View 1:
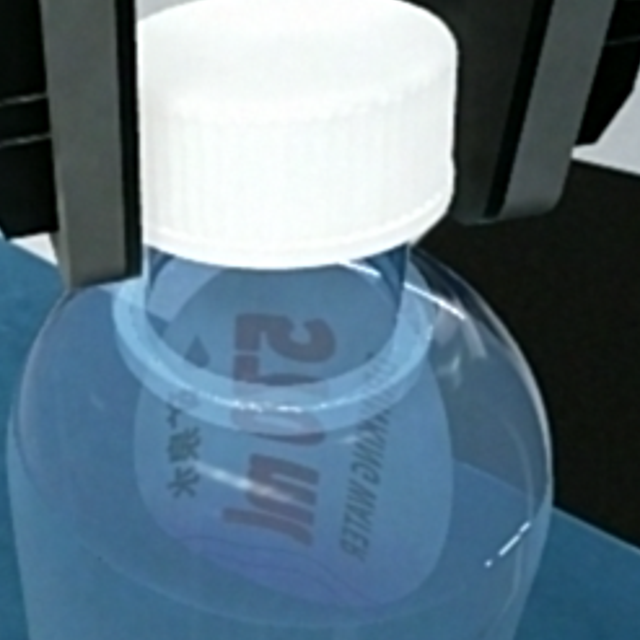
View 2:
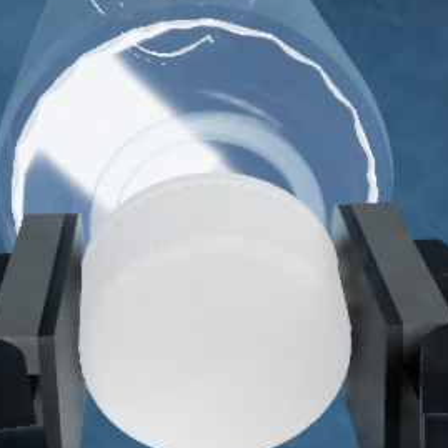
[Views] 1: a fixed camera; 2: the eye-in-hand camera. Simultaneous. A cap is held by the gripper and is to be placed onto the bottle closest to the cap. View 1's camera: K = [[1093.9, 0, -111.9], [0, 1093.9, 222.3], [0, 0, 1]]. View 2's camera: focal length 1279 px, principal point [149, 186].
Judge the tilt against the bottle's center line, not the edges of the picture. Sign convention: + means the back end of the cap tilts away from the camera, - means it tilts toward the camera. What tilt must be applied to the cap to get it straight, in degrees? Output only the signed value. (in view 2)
-9
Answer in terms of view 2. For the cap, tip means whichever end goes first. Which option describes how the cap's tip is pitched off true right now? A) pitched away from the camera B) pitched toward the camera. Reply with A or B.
B
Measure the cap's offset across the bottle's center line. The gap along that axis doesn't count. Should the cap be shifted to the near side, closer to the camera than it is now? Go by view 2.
Yes
